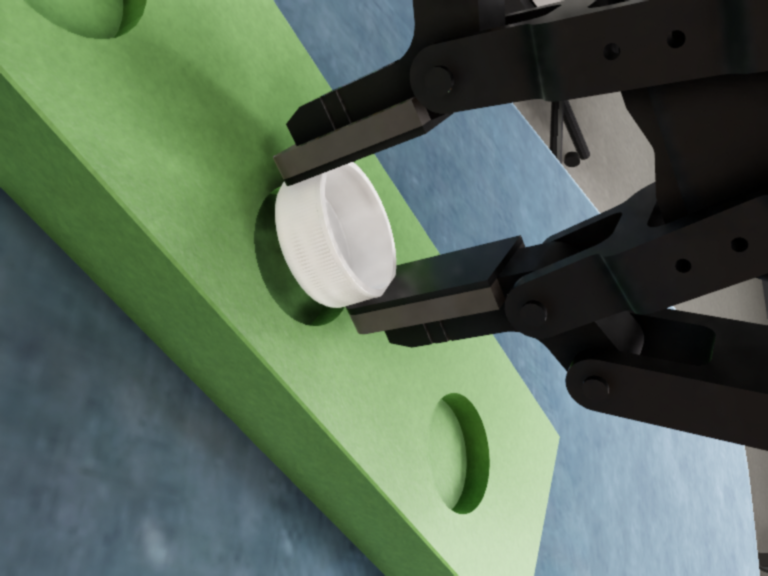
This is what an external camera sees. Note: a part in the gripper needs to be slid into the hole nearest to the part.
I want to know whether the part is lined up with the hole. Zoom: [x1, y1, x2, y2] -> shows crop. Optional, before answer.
[140, 80, 450, 390]
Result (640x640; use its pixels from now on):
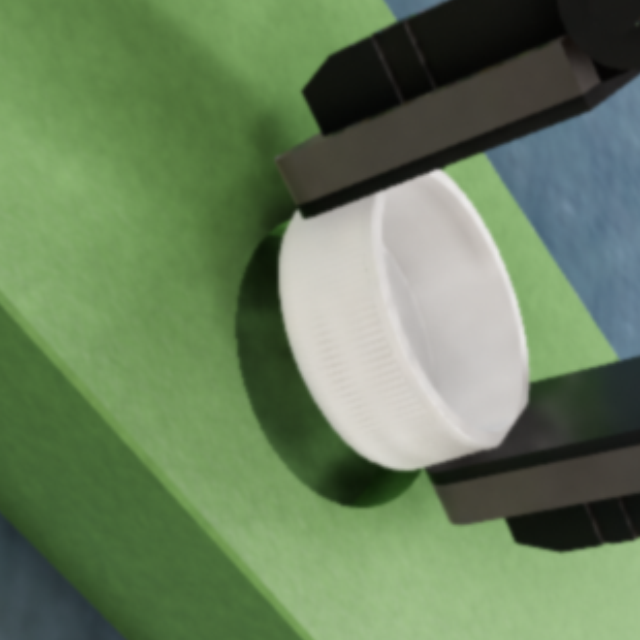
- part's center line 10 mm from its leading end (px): [431, 309]

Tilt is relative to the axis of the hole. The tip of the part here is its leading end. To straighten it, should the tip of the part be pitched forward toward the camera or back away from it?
The tip should be pitched back away from the camera.

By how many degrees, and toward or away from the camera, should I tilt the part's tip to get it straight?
11 degrees, away from the camera.
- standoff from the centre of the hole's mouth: 3 mm
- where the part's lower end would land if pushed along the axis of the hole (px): [334, 343]
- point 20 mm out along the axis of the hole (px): [487, 319]

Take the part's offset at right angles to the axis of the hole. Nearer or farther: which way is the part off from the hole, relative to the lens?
Nearer

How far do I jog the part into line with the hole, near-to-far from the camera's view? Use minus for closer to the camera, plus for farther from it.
+1 mm

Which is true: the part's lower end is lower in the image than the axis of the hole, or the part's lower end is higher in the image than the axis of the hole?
higher

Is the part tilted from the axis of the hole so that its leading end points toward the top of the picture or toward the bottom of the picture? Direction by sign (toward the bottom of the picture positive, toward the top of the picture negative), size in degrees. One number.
3

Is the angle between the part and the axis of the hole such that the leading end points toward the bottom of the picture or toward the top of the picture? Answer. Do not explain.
down
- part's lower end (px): [354, 336]
